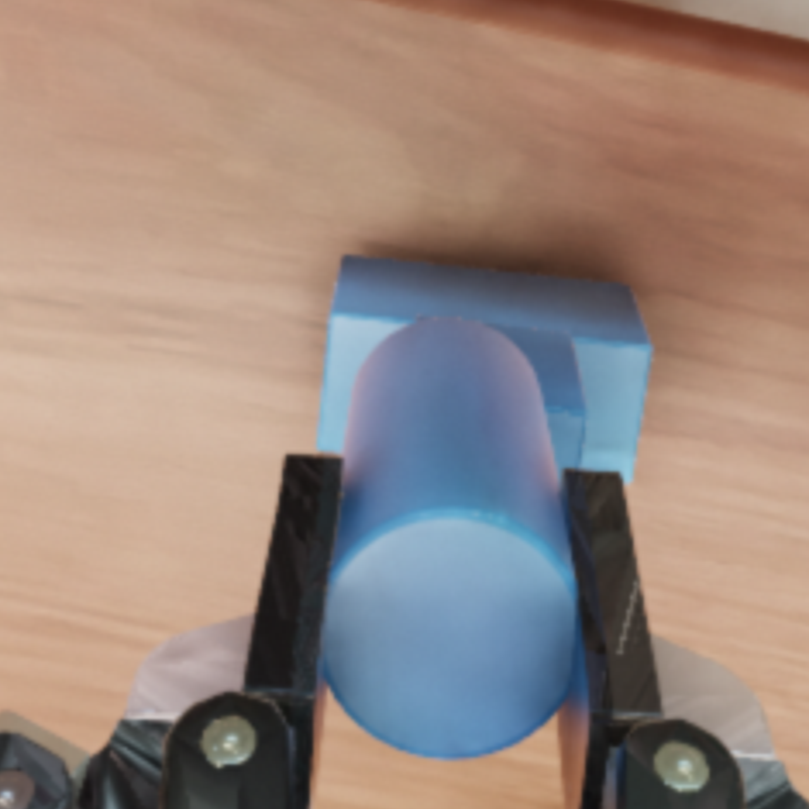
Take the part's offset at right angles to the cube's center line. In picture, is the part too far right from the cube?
No
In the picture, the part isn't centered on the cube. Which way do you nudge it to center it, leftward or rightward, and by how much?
Rightward, 6 mm
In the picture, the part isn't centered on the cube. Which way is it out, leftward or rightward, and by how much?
Leftward, 6 mm
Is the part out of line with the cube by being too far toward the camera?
Yes
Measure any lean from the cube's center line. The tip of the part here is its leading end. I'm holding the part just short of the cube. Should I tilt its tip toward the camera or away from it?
Toward the camera.
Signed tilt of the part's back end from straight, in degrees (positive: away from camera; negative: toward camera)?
-5°
